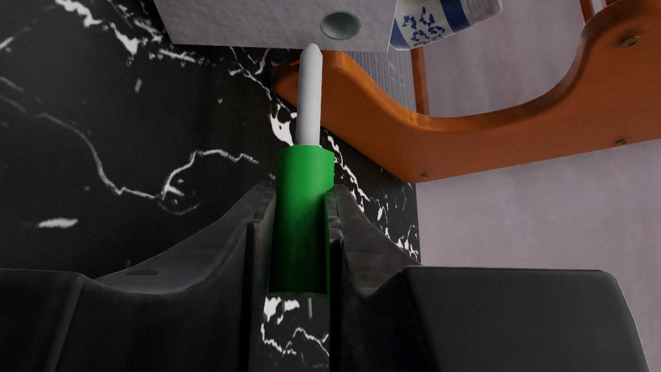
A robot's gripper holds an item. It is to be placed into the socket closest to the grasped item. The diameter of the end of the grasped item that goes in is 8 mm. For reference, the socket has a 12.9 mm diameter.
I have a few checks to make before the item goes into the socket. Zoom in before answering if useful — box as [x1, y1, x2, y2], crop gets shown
[240, 0, 400, 160]
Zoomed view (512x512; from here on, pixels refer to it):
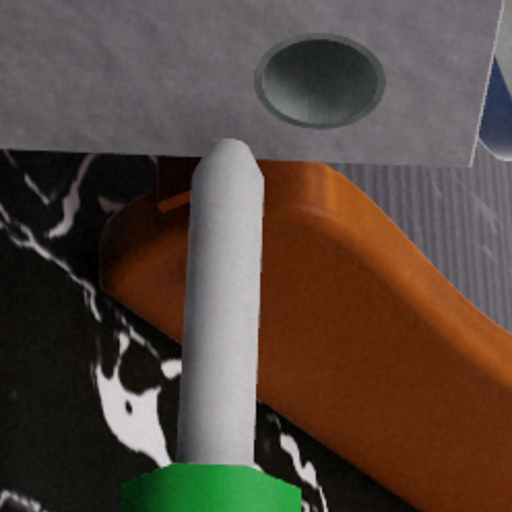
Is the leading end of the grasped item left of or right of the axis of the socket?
left
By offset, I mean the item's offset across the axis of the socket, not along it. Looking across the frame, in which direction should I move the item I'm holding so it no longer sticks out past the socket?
To the right.
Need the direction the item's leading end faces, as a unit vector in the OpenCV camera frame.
[0.03, -0.95, 0.33]
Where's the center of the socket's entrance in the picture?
(319, 83)
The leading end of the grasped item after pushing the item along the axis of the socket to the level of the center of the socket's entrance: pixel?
(232, 104)
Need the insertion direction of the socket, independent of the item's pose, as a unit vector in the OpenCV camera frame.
[0.04, -0.92, 0.40]
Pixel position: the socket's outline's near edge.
(323, 39)
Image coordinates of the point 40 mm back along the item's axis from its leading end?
(214, 476)
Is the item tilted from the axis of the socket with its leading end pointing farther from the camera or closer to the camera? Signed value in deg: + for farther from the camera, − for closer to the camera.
-5
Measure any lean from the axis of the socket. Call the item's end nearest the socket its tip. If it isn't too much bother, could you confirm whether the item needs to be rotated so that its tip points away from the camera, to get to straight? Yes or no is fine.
Yes
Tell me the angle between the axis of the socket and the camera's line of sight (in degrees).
47 degrees
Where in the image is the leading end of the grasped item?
(229, 149)
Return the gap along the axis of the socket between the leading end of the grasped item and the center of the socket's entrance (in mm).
6.5 mm
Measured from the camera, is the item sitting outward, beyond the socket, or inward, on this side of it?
Outward
